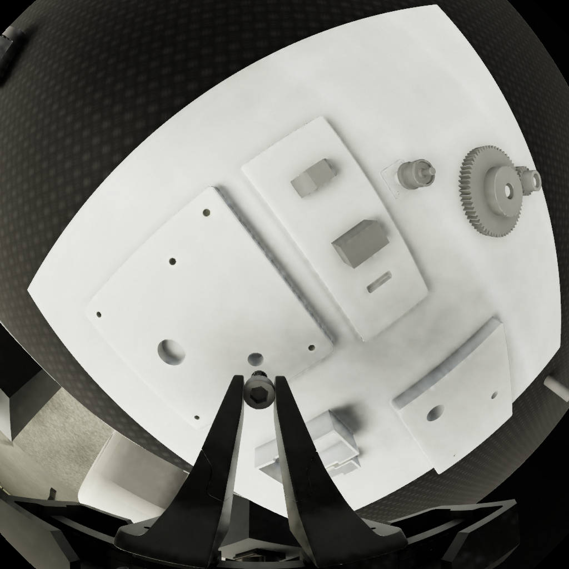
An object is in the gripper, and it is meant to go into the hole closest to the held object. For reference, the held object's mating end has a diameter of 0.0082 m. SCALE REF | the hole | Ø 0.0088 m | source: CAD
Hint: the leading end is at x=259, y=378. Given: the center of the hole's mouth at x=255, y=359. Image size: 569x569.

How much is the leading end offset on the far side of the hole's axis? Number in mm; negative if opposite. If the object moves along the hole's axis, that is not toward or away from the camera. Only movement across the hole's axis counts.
0.2
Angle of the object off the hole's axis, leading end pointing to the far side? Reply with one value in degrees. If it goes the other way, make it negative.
21
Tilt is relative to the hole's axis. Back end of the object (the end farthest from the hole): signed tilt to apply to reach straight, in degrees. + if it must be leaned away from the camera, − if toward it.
21°
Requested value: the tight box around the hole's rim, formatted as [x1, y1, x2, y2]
[247, 352, 263, 366]
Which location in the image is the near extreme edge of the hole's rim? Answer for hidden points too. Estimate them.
x=256, y=352
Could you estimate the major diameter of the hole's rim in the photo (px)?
16
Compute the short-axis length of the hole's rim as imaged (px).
13
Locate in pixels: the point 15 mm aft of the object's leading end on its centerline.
x=259, y=386
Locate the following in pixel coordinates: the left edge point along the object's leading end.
x=250, y=377
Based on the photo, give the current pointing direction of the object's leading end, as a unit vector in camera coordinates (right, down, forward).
[-0.10, 0.11, 0.99]
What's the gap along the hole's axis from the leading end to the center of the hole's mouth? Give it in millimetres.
17.4 mm
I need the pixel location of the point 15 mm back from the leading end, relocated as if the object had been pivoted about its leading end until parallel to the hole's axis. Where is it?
x=258, y=396
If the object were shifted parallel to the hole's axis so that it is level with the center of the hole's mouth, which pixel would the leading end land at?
x=259, y=360
